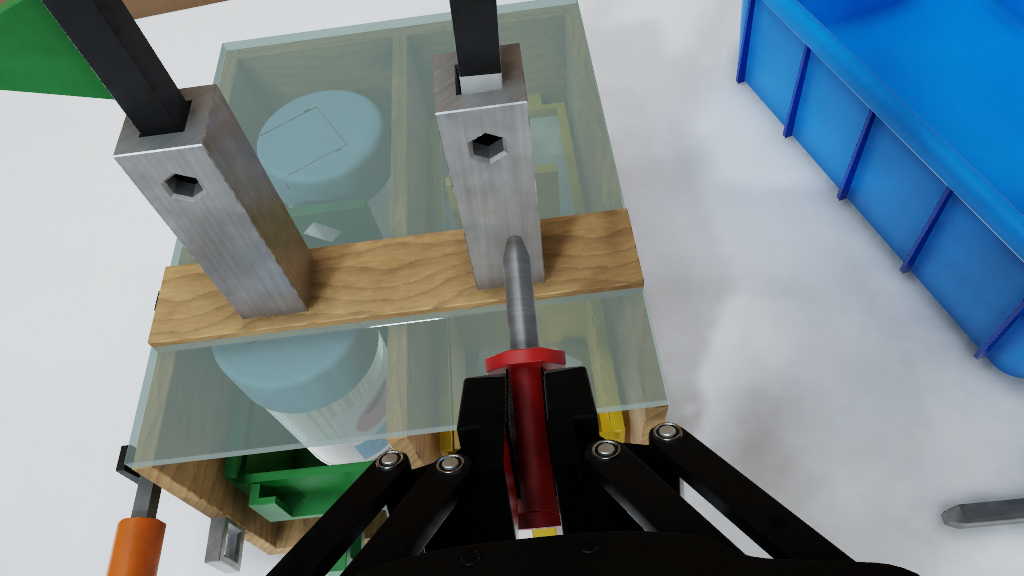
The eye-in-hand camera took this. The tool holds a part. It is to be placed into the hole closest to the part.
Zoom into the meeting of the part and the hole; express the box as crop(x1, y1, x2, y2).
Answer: crop(350, 70, 650, 370)
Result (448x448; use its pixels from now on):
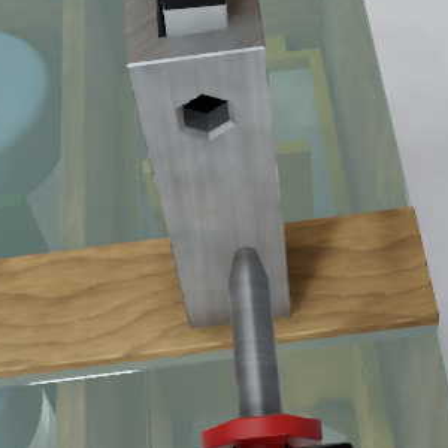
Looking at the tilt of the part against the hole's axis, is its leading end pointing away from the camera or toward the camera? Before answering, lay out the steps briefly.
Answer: If it were straight, the part would be seen about 52° from end-on
It's seen about 66° from end-on
Its tail end leans 66 - 52 = 14° away from the camera, so its leading end points toward the camera
=> toward
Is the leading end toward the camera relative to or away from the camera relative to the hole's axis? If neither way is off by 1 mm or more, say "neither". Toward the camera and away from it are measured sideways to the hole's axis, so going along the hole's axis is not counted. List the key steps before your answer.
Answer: Leading end at [245, 250], hole at [205, 117]
Gap along the axis ≈ 20.4 mm
Pushed straight in, it lands at [234, 148]
Its miss has a component of 34.0 px away from the camera
Scale that way ≈ 4.64 px/mm
Offset = 34.0 / 4.64 = 7.3 mm
=> away
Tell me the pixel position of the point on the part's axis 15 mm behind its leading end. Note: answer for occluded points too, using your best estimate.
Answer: [254, 347]
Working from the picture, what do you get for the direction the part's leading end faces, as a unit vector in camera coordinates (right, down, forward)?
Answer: [-0.08, -0.94, 0.34]
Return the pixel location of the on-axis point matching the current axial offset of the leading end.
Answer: [215, 221]
